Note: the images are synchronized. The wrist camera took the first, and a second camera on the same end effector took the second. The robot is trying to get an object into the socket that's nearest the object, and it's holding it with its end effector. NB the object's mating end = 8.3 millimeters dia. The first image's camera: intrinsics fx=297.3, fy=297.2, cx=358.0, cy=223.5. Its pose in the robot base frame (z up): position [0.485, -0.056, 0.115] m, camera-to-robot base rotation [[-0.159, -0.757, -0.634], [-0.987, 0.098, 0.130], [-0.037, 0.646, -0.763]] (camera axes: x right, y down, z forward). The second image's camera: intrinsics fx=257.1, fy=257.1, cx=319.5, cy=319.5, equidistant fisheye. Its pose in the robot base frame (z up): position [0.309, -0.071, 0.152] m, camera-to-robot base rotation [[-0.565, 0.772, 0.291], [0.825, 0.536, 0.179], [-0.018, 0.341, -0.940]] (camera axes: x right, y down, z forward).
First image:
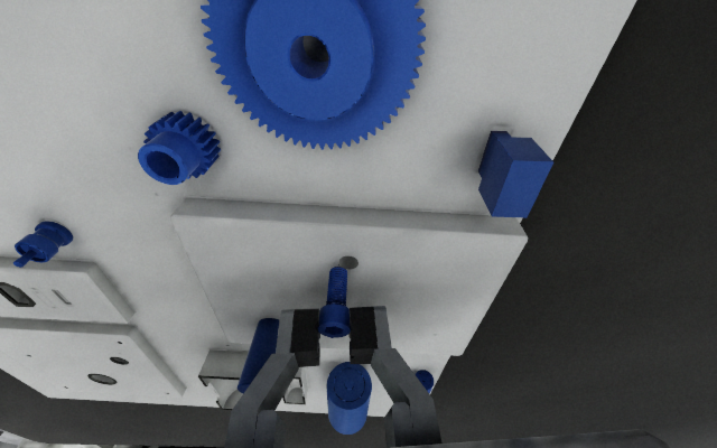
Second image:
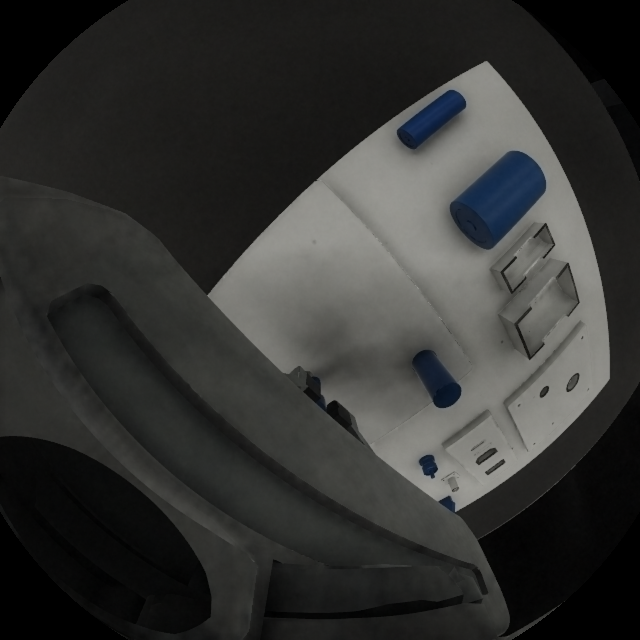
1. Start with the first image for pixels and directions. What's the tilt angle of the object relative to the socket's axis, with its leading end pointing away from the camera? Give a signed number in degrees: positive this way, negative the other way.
-4
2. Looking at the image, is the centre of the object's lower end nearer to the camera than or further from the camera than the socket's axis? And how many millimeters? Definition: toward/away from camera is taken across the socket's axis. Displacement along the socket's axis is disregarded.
3 mm further
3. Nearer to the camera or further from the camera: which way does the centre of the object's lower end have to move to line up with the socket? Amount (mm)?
3 mm nearer
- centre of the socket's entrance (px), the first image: (348, 262)
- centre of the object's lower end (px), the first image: (338, 271)
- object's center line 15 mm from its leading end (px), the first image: (336, 300)
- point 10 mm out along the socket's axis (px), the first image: (347, 280)
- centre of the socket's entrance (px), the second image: (306, 377)
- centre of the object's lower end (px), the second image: (313, 382)
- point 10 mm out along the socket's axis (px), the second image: (304, 386)
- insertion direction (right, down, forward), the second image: [0.02, -0.34, 0.94]
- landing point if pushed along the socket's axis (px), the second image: (313, 379)
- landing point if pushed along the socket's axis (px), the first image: (339, 265)
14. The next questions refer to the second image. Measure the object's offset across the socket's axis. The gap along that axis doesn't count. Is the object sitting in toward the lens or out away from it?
out
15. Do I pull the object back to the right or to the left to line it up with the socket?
left
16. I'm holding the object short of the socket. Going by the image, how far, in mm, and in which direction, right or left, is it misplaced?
5 mm, right
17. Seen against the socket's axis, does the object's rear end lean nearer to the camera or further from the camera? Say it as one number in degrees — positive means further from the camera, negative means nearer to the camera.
-4
